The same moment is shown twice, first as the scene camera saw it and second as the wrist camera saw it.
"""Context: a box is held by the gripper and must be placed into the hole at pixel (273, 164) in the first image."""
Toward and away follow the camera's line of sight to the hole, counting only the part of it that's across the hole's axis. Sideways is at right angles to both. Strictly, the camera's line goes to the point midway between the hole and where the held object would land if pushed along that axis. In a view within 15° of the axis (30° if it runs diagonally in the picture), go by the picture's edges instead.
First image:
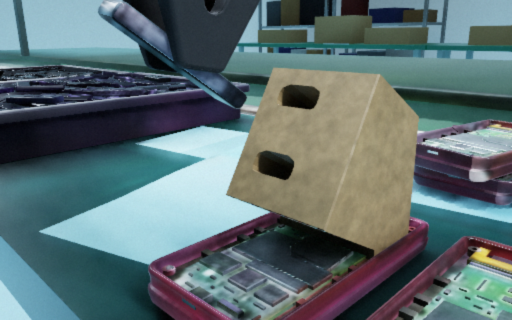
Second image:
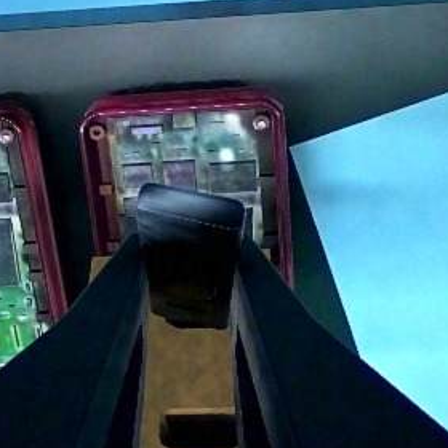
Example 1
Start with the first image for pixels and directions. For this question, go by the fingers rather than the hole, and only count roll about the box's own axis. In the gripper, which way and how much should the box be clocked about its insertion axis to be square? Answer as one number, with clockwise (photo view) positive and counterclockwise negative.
-13°

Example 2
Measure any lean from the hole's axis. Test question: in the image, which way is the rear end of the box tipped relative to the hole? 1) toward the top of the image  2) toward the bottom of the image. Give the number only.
1

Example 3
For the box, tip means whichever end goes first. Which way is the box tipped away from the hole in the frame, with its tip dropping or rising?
dropping

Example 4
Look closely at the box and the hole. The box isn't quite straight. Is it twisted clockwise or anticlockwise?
clockwise

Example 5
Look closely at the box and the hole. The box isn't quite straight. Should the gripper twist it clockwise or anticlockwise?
anticlockwise

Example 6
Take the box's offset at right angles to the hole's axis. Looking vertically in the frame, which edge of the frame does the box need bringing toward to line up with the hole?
The bottom edge

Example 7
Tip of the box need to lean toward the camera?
No
